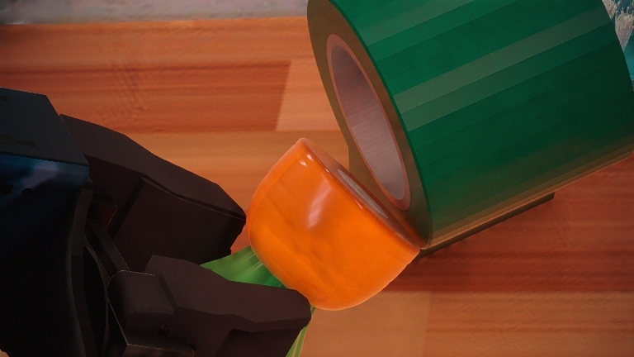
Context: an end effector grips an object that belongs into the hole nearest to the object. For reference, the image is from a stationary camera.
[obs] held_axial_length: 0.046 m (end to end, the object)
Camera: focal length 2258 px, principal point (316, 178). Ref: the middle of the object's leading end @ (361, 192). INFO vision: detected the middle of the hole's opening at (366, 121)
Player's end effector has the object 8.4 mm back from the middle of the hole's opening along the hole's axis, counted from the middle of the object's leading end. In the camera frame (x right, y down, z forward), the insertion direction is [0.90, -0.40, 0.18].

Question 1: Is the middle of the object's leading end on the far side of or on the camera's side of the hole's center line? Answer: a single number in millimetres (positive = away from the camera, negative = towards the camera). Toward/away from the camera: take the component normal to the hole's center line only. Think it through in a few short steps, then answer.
Leading end at (361, 192), hole at (366, 121)
Gap along the axis ≈ 8.4 mm
Pushed straight in, it lands at (395, 177)
Its miss has a component of 3.7 px towards the camera
Scale that way ≈ 0.93 px/mm
Offset = 3.7 / 0.93 = 4.0 mm
=> -4.0
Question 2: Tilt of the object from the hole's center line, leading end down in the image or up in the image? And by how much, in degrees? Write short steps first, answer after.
Leading end at (361, 192)
20 mm back along its center line: (299, 255)
If it were straight, that would be at (280, 227)
The difference has a component of 33.8 px down in the image
At about 4.47 px/mm, that's 33.8 / 4.47 = 7.6 mm
Its back end leans asin(7.6 / 20) = 22° that way, so its leading end points up in the image
=> up, 22°
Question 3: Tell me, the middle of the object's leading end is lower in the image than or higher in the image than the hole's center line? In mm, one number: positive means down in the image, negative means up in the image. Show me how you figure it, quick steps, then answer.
Leading end at (361, 192), hole at (366, 121)
Gap along the axis ≈ 8.4 mm
Pushed straight in, it lands at (395, 177)
Its miss has a component of 62.3 px down in the image
Scale that way ≈ 4.44 px/mm
Offset = 62.3 / 4.44 = 14.0 mm
=> 14.0
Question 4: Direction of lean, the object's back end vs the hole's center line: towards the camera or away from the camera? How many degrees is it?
away, 16°
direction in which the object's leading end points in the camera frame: [0.69, -0.72, -0.10]
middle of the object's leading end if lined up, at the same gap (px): (333, 136)
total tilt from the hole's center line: 27°
